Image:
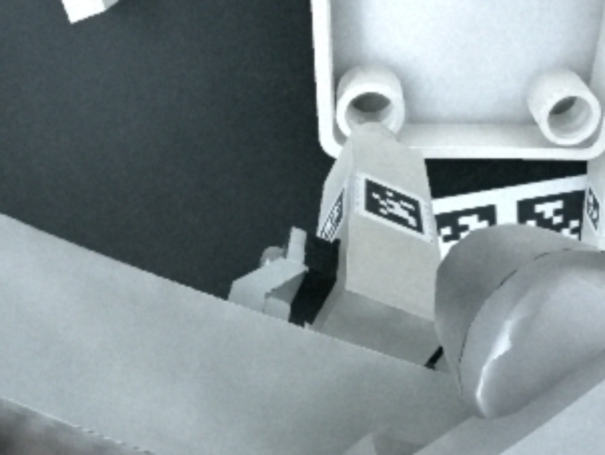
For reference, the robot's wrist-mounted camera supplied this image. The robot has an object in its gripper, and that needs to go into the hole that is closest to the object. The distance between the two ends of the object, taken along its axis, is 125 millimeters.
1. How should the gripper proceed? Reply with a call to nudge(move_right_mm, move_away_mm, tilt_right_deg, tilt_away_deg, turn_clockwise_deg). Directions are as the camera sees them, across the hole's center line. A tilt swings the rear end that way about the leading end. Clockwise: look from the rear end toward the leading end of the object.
nudge(-0.3, -2.9, 1, 5, 0)
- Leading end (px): (372, 141)
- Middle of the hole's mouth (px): (370, 115)
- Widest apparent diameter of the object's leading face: 45 px
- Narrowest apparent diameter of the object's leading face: 41 px
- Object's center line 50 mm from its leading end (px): (373, 198)
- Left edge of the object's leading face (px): (350, 143)
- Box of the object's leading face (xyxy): [350, 121, 395, 162]
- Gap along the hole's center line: 20.3 mm
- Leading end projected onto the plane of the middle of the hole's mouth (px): (371, 120)
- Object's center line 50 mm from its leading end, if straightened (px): (376, 209)
